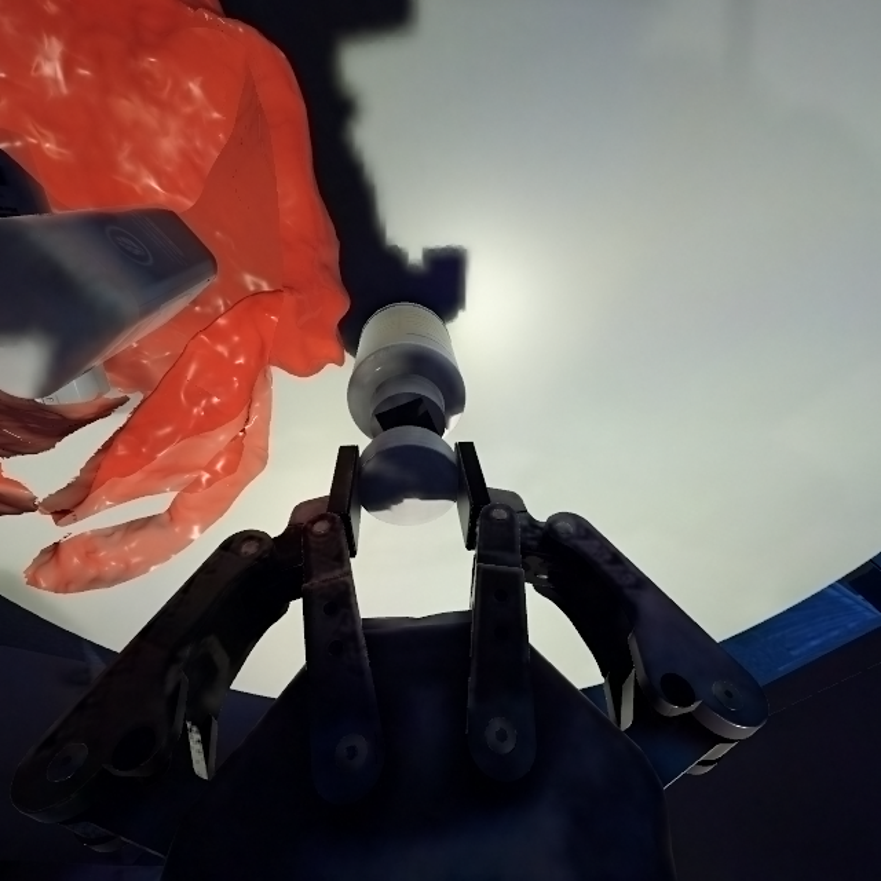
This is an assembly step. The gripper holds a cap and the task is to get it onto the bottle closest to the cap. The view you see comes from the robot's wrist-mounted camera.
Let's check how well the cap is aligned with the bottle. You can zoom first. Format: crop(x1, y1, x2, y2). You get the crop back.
crop(290, 330, 490, 530)
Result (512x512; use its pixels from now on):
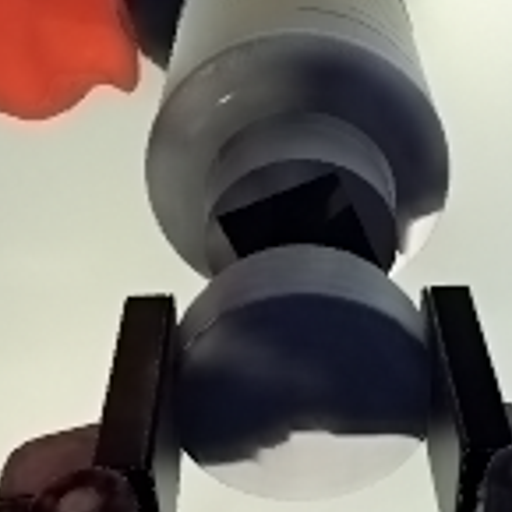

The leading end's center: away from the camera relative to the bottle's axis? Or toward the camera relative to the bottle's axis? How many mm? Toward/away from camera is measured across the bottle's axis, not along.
away, 10 mm

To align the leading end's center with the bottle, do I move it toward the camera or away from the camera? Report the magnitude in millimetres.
toward, 10 mm

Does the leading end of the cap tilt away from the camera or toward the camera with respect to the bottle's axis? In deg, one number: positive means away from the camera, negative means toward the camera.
+1
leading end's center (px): [302, 342]
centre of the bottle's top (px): [301, 245]
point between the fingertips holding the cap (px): [300, 337]
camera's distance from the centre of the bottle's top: 16.4 cm
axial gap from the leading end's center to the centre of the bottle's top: 13 mm
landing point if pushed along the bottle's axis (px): [300, 295]
